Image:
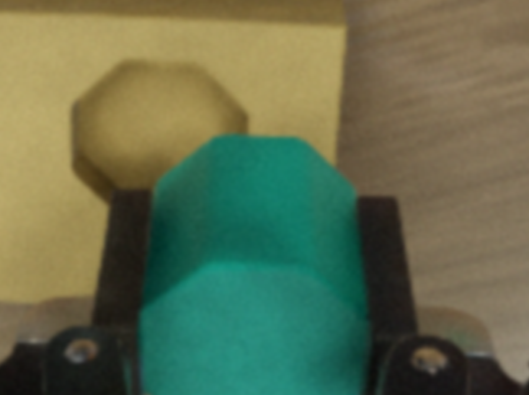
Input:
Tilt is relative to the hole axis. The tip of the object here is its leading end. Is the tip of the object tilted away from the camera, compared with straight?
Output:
No
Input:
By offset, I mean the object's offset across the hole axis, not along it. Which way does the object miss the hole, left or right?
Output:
right
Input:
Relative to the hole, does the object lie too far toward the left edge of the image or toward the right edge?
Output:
It lies too far toward the right edge.
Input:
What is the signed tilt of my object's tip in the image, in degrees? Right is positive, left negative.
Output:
-2°
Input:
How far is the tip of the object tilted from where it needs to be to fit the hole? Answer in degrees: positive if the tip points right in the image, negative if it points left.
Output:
-2°
